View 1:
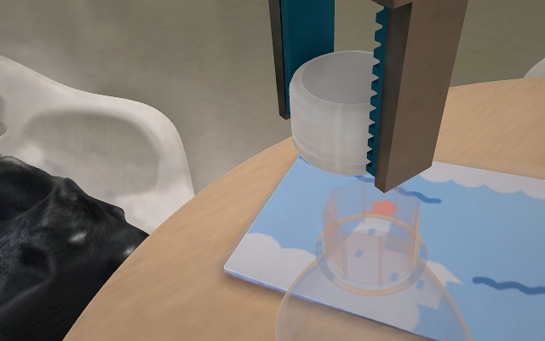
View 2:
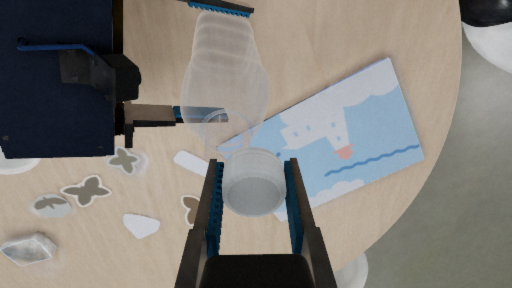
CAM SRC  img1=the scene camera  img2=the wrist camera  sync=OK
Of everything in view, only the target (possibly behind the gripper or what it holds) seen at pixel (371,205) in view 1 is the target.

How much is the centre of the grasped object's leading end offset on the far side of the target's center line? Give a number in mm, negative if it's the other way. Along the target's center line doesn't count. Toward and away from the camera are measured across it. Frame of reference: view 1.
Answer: 13.4

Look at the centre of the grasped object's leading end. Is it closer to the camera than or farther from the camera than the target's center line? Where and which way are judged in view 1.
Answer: farther

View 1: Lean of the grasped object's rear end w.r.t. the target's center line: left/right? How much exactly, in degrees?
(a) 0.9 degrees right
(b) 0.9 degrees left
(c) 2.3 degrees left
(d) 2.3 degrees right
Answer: d

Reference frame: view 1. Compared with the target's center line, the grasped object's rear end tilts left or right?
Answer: right

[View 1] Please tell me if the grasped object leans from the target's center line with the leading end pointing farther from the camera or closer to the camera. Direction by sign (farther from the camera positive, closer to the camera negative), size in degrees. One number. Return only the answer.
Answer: 5.0

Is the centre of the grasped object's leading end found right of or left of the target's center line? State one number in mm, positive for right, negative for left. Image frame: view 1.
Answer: -5.8

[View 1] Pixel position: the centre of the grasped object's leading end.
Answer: (349, 142)

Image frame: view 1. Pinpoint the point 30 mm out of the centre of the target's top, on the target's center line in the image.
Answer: (371, 111)

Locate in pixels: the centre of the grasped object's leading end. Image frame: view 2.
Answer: (253, 168)

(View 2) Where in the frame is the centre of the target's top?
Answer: (227, 150)

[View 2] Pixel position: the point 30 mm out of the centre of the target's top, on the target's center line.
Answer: (228, 187)

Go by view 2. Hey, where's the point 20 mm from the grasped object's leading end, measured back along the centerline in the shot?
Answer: (253, 194)

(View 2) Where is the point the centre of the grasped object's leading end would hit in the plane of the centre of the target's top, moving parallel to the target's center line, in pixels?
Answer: (251, 155)

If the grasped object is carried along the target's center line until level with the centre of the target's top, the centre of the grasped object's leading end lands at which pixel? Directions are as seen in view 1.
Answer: (350, 177)
